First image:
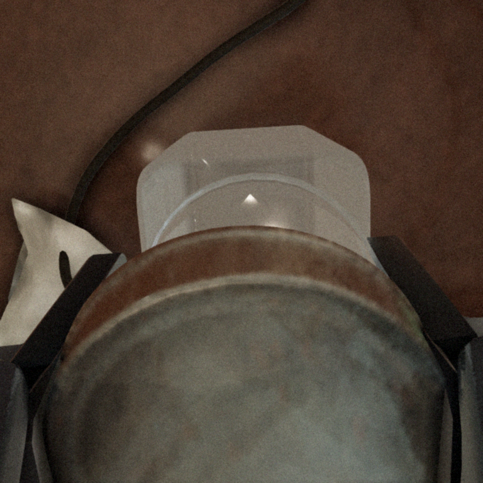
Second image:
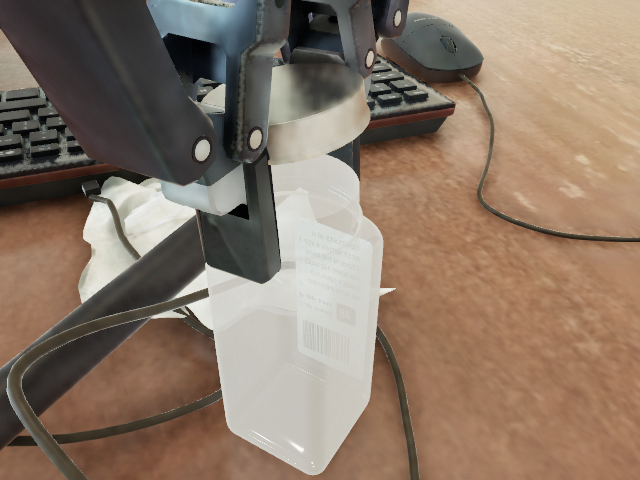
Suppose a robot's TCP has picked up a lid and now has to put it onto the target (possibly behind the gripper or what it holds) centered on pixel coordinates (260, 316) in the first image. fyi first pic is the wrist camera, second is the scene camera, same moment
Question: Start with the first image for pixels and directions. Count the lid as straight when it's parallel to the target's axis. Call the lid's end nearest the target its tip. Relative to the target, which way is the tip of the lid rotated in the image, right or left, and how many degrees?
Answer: Left, 2.0 degrees

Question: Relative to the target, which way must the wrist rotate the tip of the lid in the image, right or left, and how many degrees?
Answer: Right, 2.0 degrees

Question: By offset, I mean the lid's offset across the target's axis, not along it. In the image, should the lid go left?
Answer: No

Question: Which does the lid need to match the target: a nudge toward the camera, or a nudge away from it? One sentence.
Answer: It needs a nudge toward the camera.

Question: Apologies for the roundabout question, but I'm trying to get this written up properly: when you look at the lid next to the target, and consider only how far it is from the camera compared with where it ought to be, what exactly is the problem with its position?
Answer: It's too far from the camera

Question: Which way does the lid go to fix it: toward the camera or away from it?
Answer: Toward the camera, 4.0 mm.

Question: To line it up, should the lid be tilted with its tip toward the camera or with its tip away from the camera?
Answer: Tilt it 11.1° with its tip away from the camera.

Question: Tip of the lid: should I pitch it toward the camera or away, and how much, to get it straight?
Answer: Away, 11.1°

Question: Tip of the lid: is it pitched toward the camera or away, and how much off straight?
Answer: Toward, 11.1°
